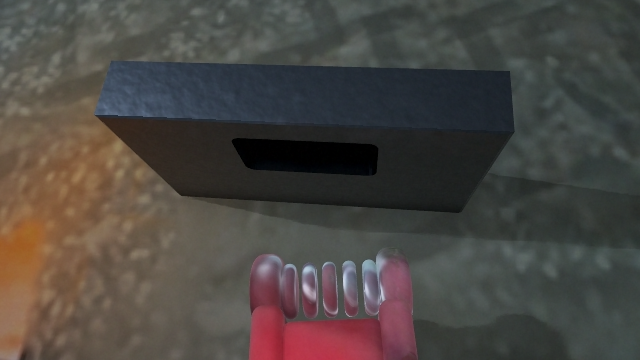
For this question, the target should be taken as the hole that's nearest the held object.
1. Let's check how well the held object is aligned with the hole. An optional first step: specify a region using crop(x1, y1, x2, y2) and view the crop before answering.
crop(260, 20, 600, 360)
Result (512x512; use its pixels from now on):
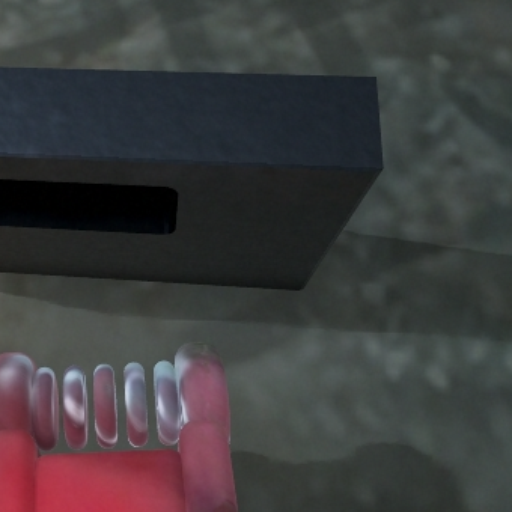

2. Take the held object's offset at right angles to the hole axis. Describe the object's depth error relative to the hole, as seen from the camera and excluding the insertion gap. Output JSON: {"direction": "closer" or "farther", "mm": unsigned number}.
{"direction": "closer", "mm": 3}

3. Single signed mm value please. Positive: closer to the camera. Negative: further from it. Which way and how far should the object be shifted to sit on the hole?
-3

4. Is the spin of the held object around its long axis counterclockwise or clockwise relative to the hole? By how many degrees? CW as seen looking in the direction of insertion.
0.0°

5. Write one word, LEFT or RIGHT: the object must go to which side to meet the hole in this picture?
LEFT

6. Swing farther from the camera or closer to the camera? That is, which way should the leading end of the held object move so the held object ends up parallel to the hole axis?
Closer

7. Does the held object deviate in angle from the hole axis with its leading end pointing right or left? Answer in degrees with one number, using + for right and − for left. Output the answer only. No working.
-6.1

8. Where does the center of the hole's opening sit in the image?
(70, 207)

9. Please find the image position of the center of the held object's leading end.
(104, 352)

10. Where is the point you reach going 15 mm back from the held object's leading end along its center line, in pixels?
(107, 429)

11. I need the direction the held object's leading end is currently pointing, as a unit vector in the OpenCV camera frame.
[-0.02, -0.83, 0.56]

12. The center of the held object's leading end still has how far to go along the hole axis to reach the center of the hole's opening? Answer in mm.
31 mm

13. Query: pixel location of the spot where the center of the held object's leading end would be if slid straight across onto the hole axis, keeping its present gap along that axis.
(54, 351)

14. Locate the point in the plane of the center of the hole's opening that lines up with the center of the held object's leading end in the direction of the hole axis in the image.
(117, 206)
